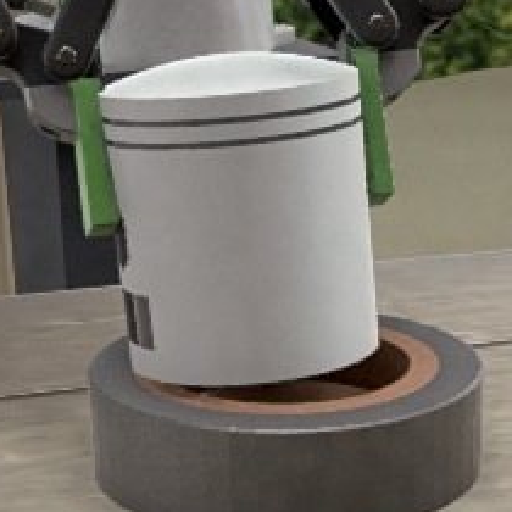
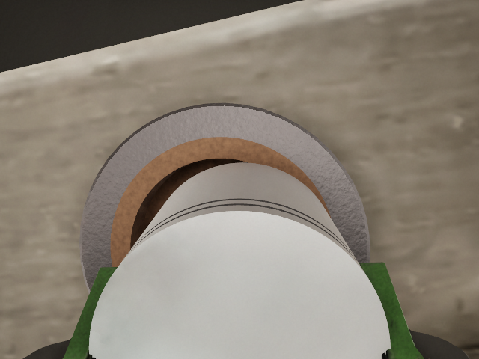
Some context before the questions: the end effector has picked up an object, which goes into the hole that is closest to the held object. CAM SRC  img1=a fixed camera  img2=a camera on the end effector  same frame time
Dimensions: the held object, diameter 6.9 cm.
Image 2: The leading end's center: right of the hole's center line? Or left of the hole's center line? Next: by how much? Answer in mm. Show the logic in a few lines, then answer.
Leading end at (243, 254), hole at (221, 250)
Gap along the axis ≈ 3.5 mm
Pushed straight in, it lands at (243, 252)
Its miss has a component of 22.6 px right
Scale that way ≈ 2.64 px/mm
Offset = 22.6 / 2.64 = 8.6 mm
Answer: right, 8.6 mm
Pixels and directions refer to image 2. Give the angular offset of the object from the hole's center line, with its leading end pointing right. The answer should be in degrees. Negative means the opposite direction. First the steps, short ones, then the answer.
Leading end at (243, 254)
50 mm back along its center line: (240, 313)
If it were straight, that would be at (228, 299)
The difference has a component of 12.0 px right
At about 3.64 px/mm, that's 12.0 / 3.64 = 3.3 mm
Its back end leans asin(3.3 / 50) = 4° that way, so its leading end points left
Answer: -4
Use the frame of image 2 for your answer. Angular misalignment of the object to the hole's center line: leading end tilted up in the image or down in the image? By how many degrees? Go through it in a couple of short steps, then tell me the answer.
Leading end at (243, 254)
50 mm back along its center line: (240, 313)
If it were straight, that would be at (228, 299)
The difference has a component of 13.2 px down in the image
At about 3.54 px/mm, that's 13.2 / 3.54 = 3.7 mm
Its back end leans asin(3.7 / 50) = 4° that way, so its leading end points up in the image
Answer: up, 4°
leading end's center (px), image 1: (255, 351)
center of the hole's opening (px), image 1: (286, 362)
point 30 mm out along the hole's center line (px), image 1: (284, 257)
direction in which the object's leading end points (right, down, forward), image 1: [0.08, 0.93, 0.36]
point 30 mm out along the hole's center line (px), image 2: (209, 273)
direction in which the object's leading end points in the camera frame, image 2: [0.02, -0.18, 0.98]
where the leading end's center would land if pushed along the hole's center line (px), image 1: (255, 363)
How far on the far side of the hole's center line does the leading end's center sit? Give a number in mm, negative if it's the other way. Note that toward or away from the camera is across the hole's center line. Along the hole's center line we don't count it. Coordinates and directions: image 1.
-0.7
